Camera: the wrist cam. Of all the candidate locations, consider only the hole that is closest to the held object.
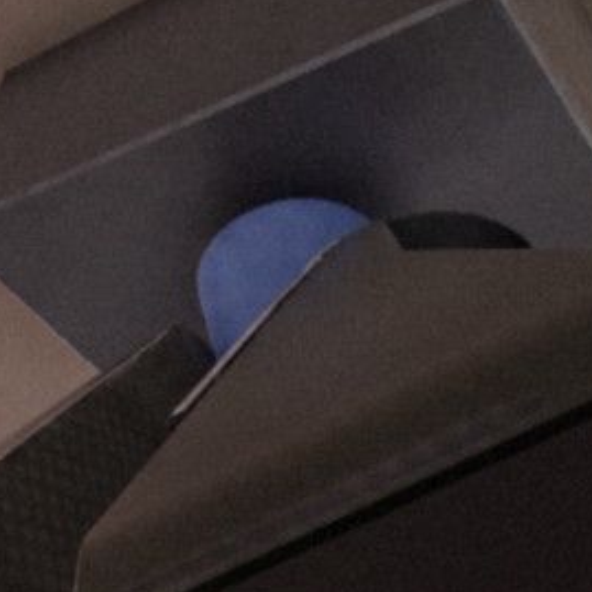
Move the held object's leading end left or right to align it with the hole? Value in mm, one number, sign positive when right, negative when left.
+15.4

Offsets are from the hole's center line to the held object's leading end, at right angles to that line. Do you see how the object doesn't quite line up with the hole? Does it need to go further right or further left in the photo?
It needs to go further right.

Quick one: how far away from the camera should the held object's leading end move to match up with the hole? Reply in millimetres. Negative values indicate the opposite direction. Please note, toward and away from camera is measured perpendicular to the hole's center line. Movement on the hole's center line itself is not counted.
+4.8

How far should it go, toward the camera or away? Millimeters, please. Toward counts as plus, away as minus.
-4.8 mm

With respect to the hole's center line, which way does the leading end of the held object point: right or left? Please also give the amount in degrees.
Left, 13 degrees

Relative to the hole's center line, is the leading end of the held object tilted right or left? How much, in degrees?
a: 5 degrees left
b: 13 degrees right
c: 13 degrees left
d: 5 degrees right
c

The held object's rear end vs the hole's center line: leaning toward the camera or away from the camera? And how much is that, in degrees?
Toward, 7 degrees

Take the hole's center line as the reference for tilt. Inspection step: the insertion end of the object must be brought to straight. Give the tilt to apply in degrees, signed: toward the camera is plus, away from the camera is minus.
7°

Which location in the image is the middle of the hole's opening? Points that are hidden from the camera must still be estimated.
[443, 282]

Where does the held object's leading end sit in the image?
[294, 274]

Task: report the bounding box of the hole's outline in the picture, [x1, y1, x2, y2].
[343, 212, 545, 345]

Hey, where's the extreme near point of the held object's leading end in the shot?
[292, 196]

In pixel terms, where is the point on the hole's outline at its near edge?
[452, 211]

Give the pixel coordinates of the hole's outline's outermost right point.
[544, 289]

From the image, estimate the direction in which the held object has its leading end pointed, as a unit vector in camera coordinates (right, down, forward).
[-0.10, -0.60, 0.79]

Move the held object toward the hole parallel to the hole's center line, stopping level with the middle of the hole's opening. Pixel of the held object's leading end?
[298, 241]
